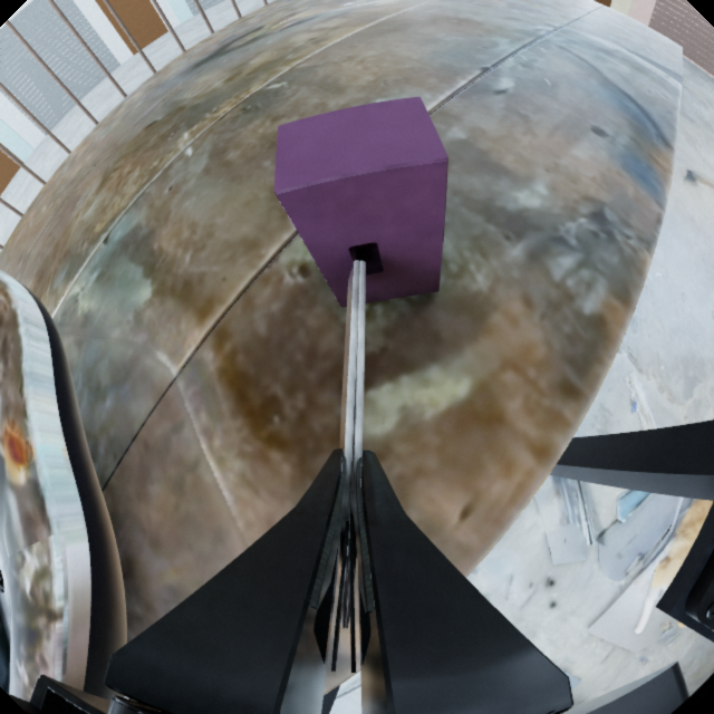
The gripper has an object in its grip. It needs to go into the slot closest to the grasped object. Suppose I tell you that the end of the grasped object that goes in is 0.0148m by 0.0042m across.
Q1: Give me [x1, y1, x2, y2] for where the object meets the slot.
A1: [250, 160, 500, 410]
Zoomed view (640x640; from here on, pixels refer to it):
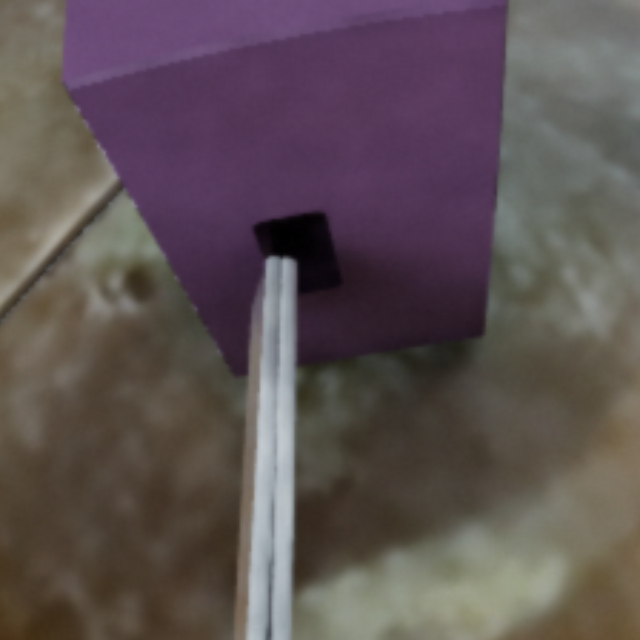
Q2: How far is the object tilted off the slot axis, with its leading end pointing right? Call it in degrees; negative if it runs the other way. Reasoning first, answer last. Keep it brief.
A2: Leading end at [273, 283]
30 mm back along its center line: [265, 501]
If it were straight, that would be at [300, 499]
The difference has a component of 34.8 px left
At about 8.35 px/mm, that's 34.8 / 8.35 = 4.2 mm
Its tail end leans asin(4.2 / 30) = 8° that way, so its leading end points right
Answer: 8
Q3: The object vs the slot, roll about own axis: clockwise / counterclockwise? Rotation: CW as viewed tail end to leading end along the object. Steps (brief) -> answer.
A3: Across its leading end, its midline runs from [258, 281] to [288, 284]
Matched to the slot, that would run from [258, 284] to [288, 282]
So it's rolled about 19° clockwise
Answer: clockwise
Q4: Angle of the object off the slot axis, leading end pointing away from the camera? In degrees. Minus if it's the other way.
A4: 0
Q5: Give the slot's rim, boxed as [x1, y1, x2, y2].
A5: [250, 209, 343, 298]
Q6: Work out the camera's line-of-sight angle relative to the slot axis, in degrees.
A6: 58°
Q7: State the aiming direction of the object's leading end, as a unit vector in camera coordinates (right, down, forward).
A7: [0.03, -0.96, 0.26]
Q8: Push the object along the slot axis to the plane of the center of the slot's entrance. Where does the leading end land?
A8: [270, 260]
